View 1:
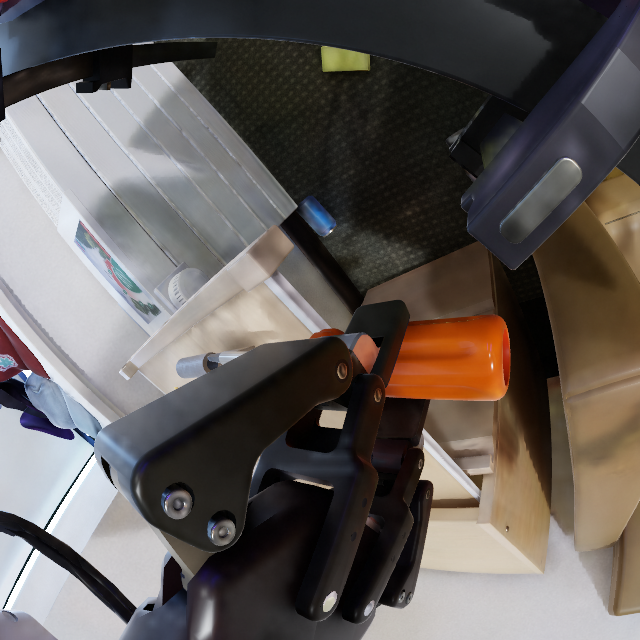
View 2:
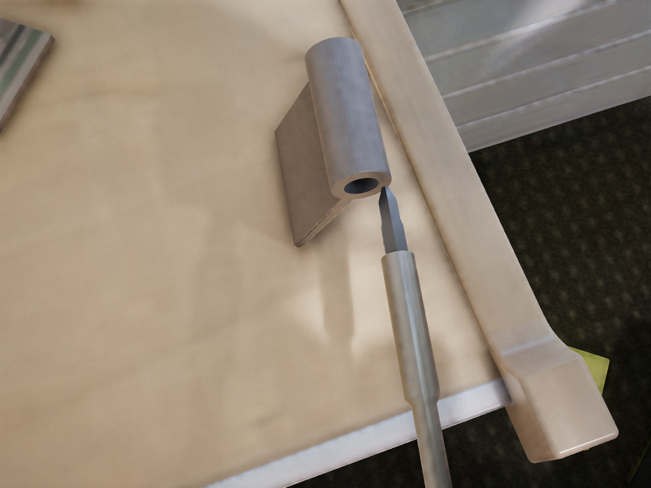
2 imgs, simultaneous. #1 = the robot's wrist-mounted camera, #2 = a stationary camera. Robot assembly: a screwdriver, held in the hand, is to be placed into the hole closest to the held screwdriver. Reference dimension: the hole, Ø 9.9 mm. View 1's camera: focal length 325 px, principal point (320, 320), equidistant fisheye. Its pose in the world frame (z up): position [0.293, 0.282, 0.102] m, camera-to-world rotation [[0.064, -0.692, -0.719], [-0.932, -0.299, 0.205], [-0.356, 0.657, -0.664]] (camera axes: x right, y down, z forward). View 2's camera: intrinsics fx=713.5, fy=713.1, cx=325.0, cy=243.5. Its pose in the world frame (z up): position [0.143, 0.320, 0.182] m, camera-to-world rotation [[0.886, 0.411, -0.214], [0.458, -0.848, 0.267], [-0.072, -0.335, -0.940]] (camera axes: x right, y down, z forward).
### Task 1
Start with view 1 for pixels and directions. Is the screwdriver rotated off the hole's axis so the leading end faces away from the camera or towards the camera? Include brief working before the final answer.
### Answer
Leading end at (208, 357)
50 mm back along its center line: (249, 359)
If it were straight, that would be at (252, 349)
The difference has a component of 3.4 px towards the camera
At about 1.27 px/mm, that's 3.4 / 1.27 = 2.7 mm
Its back end leans asin(2.7 / 50) = 3° that way, so its leading end points away from the camera
Answer: Away

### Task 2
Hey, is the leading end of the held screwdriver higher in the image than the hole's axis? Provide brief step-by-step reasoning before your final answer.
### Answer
Leading end at (208, 357), hole at (212, 364)
Gap along the axis ≈ 1.8 mm
Pushed straight in, it lands at (207, 357)
Its miss has a component of 6.9 px up in the image
Scale that way ≈ 1.38 px/mm
Offset = 6.9 / 1.38 = 5.0 mm
Answer: Yes

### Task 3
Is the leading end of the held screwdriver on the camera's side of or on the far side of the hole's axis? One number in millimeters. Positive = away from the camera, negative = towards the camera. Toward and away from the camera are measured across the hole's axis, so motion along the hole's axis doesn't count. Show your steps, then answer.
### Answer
View 1: leading end at (208, 357), hole at (212, 364)
View 2: leading end at (384, 187), hole at (361, 186)
Let g be the gap along the axis, d the offset away from view 1's camera, and s the offset downward in view 1
s ≈ -5.0 mm
In view 1 it looks -2.3 mm out along the axis: 0.55 g + 0.84 d + 0.02 s = -2.3
In view 2 it looks 1.9 mm out along the axis: 0.91 g + 0.3 d - 0.27 s = 1.9
Solving: g = 1.9 mm, d = -3.8 mm
Answer: -3.8

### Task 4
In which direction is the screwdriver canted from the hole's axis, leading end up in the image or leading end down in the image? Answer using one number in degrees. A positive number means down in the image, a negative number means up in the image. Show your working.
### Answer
Leading end at (208, 357)
50 mm back along its center line: (249, 359)
If it were straight, that would be at (252, 349)
The difference has a component of 9.0 px down in the image
At about 1.67 px/mm, that's 9.0 / 1.67 = 5.4 mm
Its back end leans asin(5.4 / 50) = 6° that way, so its leading end points up in the image
Answer: -6
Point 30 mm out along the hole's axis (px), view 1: (236, 360)
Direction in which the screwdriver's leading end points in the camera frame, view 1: [-0.76, 0.07, 0.64]
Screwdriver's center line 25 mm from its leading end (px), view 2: (399, 269)
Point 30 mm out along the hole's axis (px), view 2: (383, 287)
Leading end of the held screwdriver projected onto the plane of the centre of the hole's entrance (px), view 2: (383, 182)
